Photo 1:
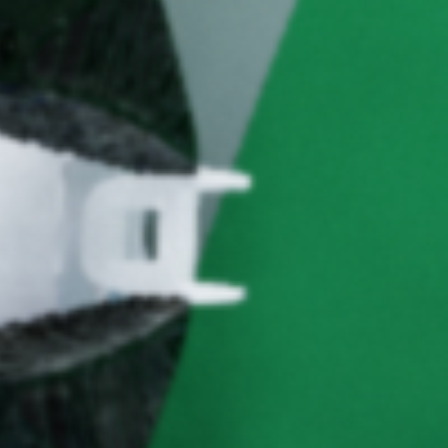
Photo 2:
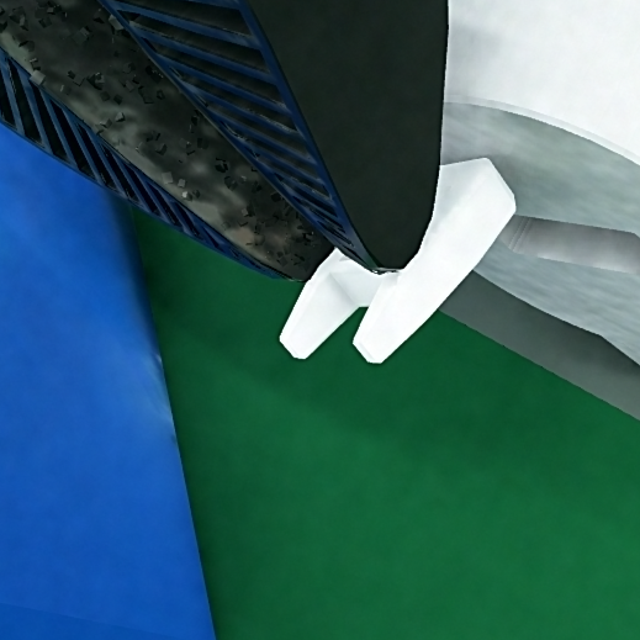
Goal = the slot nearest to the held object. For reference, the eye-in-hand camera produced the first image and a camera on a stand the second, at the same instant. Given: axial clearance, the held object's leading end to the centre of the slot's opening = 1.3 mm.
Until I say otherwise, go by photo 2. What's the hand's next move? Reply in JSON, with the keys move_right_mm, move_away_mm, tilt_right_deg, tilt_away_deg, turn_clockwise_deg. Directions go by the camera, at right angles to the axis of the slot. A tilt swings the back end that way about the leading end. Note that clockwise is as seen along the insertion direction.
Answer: {"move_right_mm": 14.4, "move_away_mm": 7.0, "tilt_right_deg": 14, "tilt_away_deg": 8, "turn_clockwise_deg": 18}
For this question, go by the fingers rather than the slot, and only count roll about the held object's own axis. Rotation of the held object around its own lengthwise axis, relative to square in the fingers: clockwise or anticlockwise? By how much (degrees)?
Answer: clockwise, 2.0°
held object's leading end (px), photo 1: [90, 233]
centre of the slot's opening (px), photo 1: [107, 231]
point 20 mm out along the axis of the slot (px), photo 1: [208, 235]
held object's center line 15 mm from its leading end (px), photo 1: [162, 235]
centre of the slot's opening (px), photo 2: [570, 243]
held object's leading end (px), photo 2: [476, 181]
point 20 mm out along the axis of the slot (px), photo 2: [504, 374]
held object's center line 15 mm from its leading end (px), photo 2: [400, 259]
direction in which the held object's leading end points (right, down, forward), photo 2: [0.62, -0.70, 0.36]
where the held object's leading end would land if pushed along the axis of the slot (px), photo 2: [481, 172]
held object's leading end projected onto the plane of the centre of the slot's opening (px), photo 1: [83, 233]
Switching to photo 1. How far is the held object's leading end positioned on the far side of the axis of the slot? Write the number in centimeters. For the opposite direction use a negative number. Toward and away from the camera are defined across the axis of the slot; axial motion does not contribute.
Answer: -1.6
